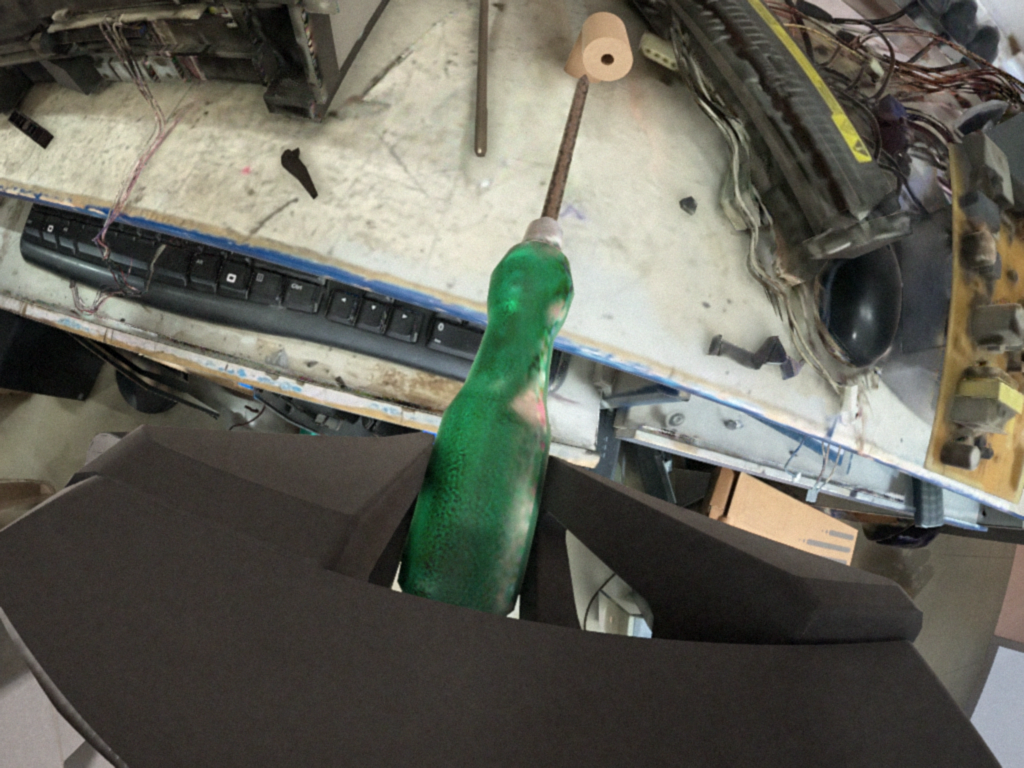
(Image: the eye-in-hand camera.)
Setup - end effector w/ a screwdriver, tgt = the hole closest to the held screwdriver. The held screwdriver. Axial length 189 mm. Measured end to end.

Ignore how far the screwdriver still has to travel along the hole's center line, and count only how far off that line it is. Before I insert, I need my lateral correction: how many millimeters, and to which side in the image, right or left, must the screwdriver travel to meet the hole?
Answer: 10 mm, right

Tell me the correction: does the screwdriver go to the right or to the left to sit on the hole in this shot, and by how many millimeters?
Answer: To the right, 10 millimeters

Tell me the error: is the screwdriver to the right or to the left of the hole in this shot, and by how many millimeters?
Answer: To the left, 10 millimeters

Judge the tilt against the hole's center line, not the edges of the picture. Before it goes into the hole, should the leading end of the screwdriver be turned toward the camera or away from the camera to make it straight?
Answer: away

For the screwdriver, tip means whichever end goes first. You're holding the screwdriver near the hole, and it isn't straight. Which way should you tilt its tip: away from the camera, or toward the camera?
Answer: away

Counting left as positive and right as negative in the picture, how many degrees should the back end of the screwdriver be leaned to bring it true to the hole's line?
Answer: -6°

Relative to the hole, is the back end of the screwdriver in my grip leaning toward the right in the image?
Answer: No

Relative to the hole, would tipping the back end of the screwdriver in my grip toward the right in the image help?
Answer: Yes
